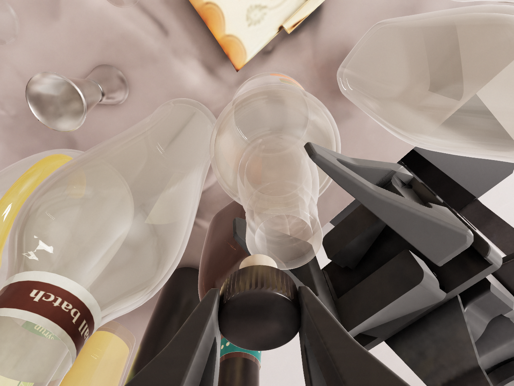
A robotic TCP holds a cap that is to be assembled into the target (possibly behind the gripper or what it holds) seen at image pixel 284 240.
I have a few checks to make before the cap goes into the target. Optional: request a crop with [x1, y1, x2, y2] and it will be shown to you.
[170, 196, 360, 386]
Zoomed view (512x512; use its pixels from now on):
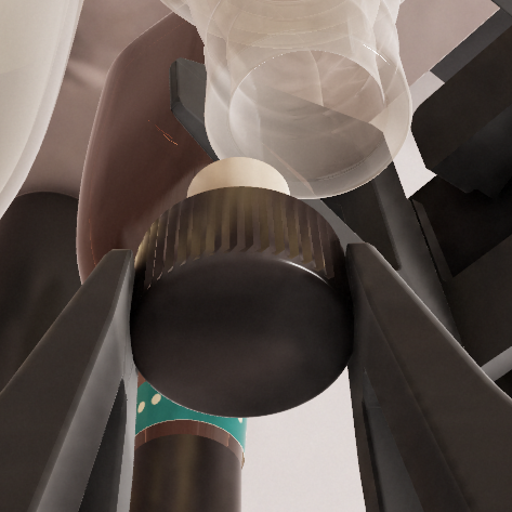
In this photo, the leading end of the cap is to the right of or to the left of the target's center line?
left
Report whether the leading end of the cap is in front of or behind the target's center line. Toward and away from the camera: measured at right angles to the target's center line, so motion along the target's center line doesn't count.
behind
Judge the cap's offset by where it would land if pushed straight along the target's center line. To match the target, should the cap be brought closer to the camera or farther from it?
Closer
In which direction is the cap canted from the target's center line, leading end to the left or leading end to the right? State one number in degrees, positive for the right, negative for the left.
-2
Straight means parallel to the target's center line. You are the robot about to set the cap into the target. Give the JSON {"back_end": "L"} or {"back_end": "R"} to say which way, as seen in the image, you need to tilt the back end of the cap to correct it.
{"back_end": "L"}
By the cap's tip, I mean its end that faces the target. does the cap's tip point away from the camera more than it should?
yes
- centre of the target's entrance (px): (308, 120)
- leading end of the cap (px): (238, 194)
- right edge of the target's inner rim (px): (388, 117)
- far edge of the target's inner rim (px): (309, 183)
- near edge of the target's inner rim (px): (307, 52)
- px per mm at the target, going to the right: 7.0
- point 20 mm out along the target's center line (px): (319, 218)
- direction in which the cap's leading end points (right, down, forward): [-0.01, -0.43, 0.90]
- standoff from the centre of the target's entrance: 1.0 mm
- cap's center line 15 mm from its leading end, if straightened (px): (237, 270)
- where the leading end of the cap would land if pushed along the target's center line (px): (238, 190)
